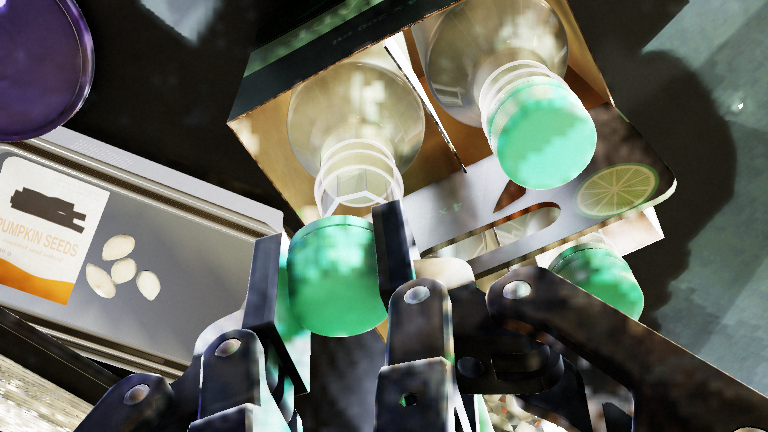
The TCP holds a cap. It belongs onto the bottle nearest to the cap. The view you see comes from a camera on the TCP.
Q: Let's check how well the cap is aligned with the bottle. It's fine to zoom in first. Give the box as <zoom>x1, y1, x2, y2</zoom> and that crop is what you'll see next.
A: <zoom>220, 110, 420, 310</zoom>
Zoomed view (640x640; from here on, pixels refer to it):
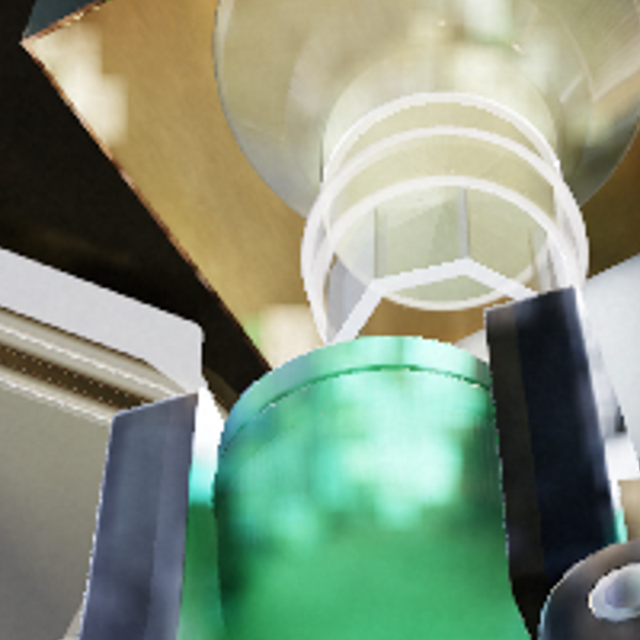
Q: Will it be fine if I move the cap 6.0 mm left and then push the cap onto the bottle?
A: Not yet. That move goes the wrong way. Tilt the cap's rear end 4 deg left and 12 deg toward the camera, pivoting on its leading end. Shift the cap 6.0 mm right. Then slide it straight on.
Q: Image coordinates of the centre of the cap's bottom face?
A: (377, 453)
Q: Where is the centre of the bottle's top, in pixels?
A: (449, 368)
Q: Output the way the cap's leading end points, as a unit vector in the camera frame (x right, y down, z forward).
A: [-0.12, -0.67, 0.73]
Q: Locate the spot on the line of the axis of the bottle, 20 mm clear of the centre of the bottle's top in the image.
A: (455, 503)
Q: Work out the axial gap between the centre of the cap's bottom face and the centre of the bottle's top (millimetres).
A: 13.5 mm
